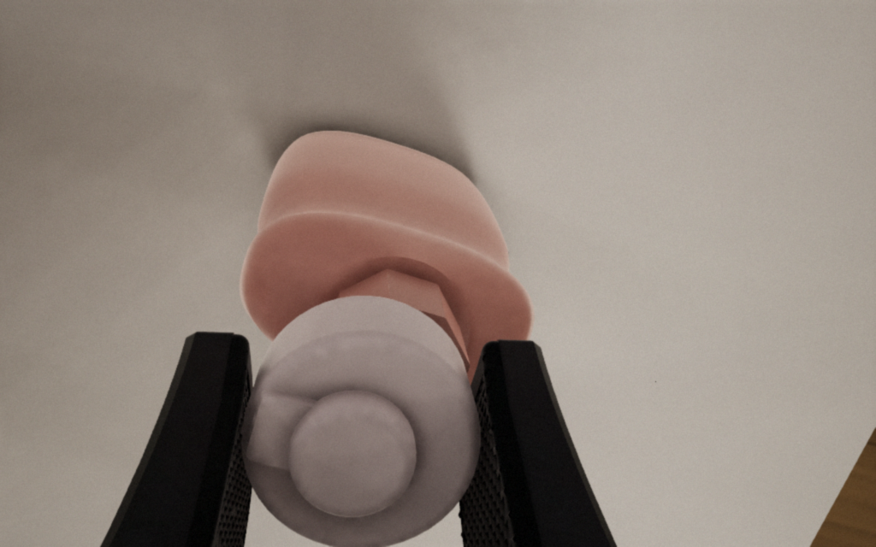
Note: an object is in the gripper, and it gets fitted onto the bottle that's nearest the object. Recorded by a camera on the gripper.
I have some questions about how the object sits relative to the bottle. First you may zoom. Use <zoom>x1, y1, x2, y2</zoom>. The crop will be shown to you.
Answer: <zoom>160, 117, 590, 547</zoom>
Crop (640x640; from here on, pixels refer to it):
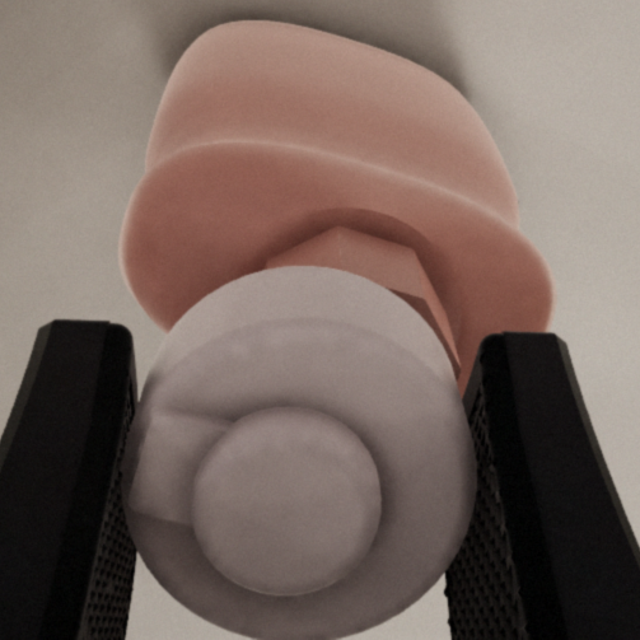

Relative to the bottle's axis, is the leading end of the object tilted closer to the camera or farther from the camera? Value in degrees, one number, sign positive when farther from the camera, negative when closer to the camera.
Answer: 3

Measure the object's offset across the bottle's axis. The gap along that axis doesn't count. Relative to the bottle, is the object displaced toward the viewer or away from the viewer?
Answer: Toward the viewer

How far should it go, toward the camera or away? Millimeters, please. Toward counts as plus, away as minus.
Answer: -2.6 mm
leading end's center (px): (302, 410)
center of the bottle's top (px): (351, 378)
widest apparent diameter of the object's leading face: 313 px
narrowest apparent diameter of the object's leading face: 287 px
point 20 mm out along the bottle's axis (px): (359, 492)
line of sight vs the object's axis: 24 degrees
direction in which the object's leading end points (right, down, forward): [-0.08, -0.27, 0.96]
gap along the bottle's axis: 11.1 mm
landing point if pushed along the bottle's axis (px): (302, 353)
